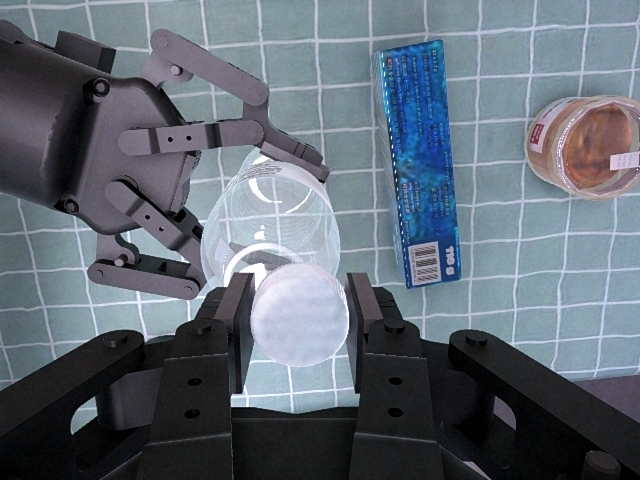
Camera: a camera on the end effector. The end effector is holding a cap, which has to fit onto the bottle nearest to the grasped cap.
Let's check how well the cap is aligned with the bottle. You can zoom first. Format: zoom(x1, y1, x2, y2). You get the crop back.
zoom(190, 190, 410, 410)
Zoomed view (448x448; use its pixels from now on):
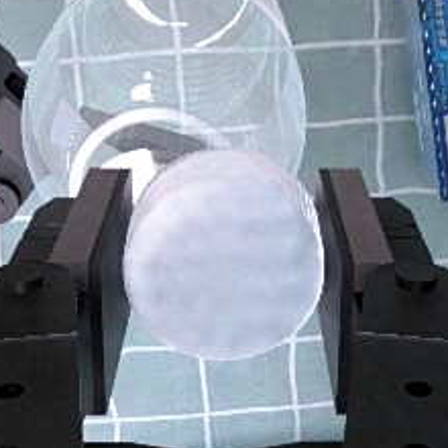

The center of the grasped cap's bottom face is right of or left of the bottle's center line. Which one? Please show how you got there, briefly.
Leading end at (224, 235), bottle at (152, 224)
Gap along the axis ≈ 2.6 mm
Pushed straight on, it lands at (224, 229)
Its miss has a component of 71.4 px right
Scale that way ≈ 6.18 px/mm
Offset = 71.4 / 6.18 = 11.6 mm
=> Right

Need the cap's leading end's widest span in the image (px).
190

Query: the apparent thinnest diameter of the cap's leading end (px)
173

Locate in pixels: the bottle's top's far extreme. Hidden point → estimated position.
(149, 297)

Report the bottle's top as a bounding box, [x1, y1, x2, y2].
[71, 148, 233, 296]

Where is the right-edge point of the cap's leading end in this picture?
(318, 241)

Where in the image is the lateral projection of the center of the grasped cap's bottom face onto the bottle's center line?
(151, 231)
